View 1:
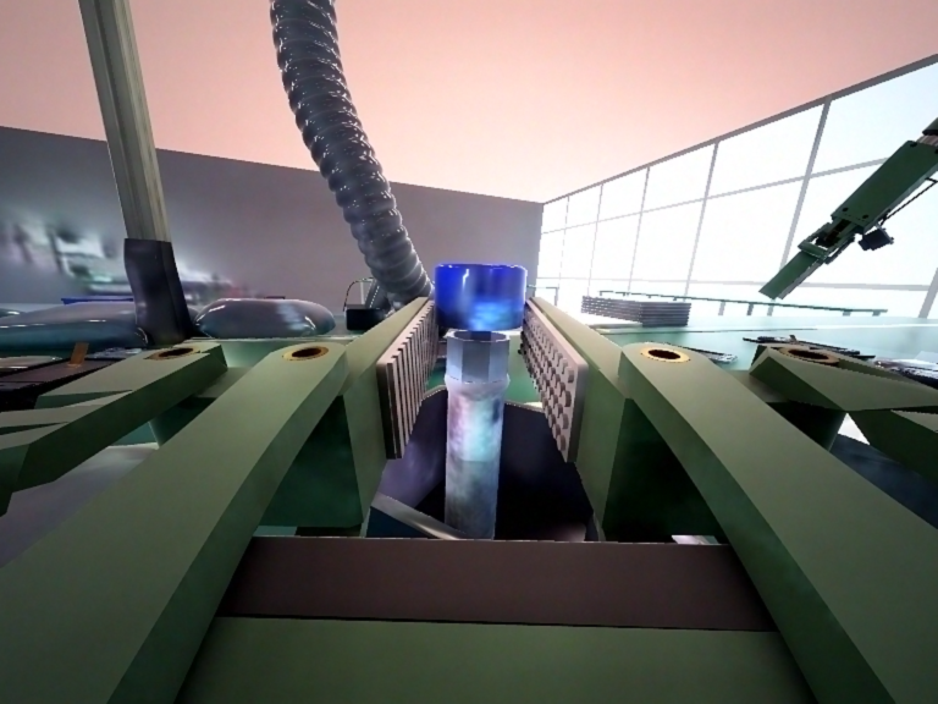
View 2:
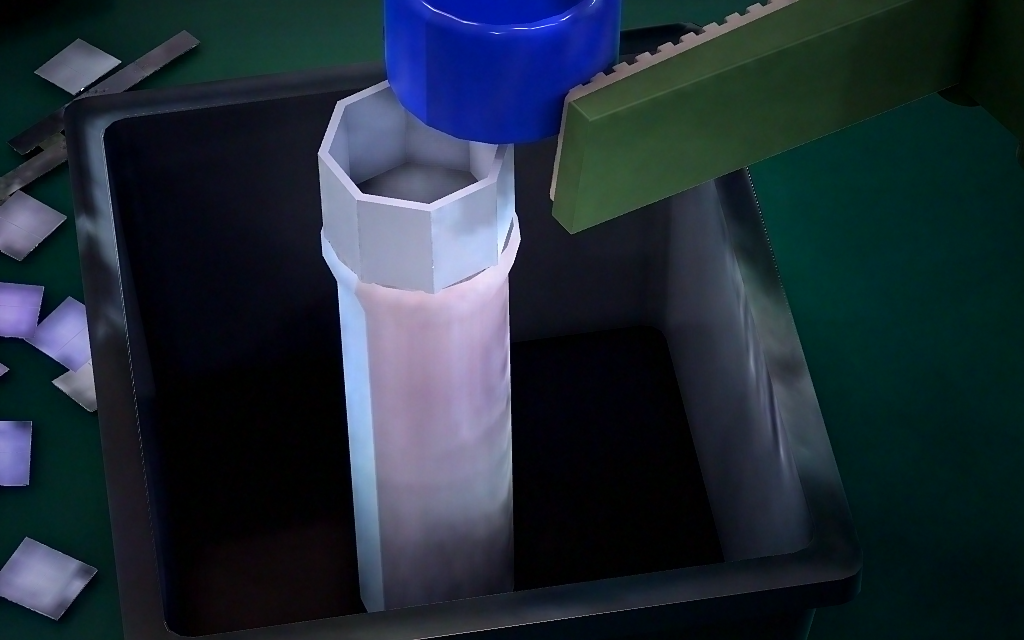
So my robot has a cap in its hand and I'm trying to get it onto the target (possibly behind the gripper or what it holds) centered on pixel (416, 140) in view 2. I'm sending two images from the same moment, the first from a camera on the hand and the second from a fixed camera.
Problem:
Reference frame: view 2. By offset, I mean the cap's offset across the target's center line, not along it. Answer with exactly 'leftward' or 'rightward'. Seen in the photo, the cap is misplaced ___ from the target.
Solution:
rightward
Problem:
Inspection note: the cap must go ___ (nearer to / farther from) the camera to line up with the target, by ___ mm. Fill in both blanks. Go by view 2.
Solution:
Nearer to, 8.0 mm
